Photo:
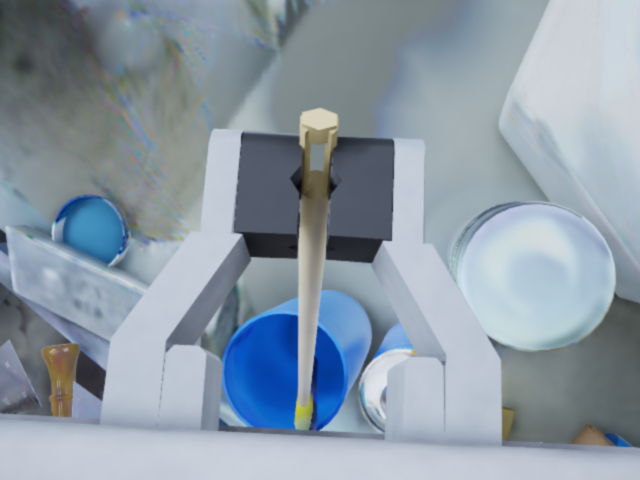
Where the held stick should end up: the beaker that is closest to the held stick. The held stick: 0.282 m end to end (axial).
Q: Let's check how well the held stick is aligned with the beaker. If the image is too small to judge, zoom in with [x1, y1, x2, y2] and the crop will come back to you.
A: [180, 180, 480, 480]
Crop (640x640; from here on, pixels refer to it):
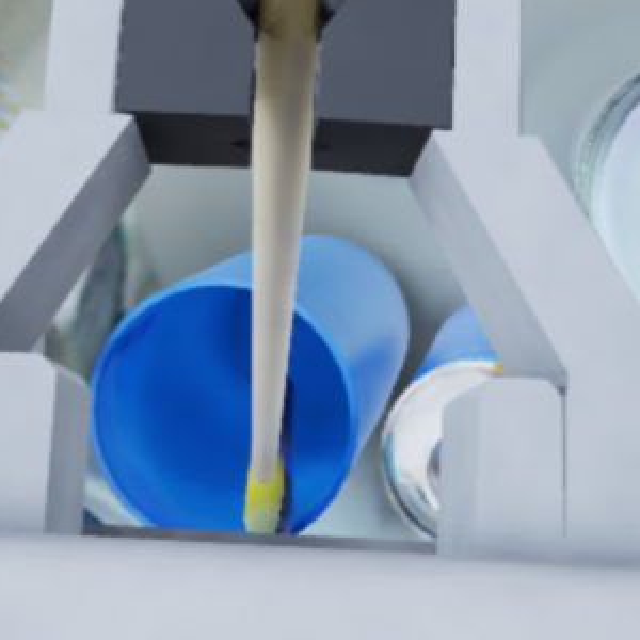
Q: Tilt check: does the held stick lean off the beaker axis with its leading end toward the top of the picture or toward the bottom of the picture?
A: Down
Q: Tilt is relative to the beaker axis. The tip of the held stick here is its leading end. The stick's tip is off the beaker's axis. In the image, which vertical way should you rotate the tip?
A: Up
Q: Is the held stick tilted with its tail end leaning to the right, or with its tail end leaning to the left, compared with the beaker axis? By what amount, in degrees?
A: 11 deg right
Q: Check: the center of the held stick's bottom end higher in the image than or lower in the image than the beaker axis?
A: Lower
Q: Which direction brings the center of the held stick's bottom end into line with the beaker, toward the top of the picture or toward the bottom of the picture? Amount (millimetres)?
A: 9 mm up
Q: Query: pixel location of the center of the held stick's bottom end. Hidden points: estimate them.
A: (263, 473)
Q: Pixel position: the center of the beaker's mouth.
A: (220, 416)
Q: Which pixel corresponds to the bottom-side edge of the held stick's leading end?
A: (263, 485)
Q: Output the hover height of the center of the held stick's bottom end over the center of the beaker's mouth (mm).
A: 23
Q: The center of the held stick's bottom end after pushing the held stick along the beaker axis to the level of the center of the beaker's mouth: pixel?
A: (280, 451)
